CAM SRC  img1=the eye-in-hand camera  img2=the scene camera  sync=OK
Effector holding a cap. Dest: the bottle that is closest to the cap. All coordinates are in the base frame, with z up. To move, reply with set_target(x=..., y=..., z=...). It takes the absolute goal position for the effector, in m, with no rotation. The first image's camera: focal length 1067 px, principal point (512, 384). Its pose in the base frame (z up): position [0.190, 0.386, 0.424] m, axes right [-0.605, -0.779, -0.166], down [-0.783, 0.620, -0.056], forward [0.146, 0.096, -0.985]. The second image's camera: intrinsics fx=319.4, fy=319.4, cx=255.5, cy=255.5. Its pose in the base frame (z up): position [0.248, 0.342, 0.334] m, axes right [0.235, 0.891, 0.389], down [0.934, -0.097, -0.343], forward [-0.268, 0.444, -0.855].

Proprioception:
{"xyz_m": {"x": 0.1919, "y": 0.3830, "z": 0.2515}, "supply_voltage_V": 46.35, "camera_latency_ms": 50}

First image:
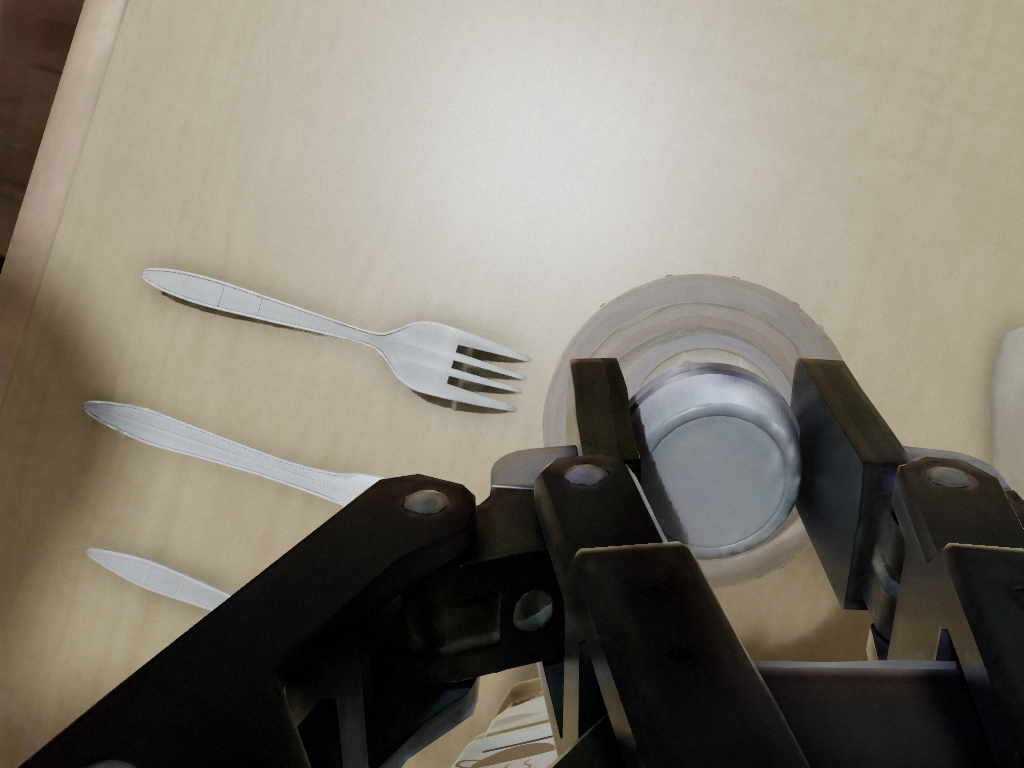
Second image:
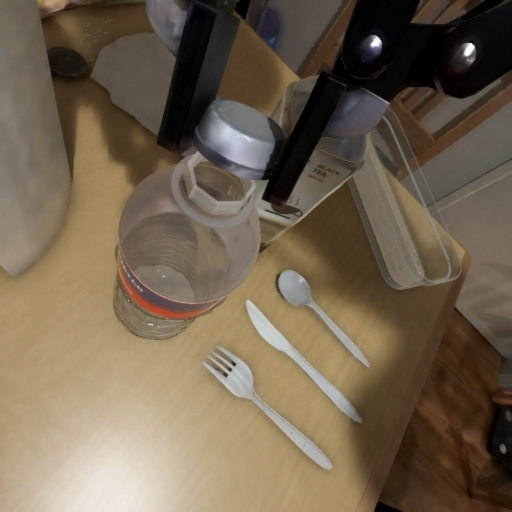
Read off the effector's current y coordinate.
0.3830 m
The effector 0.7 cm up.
set_target(x=0.1919, y=0.3830, z=0.2585)
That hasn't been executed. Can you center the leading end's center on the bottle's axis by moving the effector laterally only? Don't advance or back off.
set_target(x=0.1953, y=0.3799, z=0.2515)
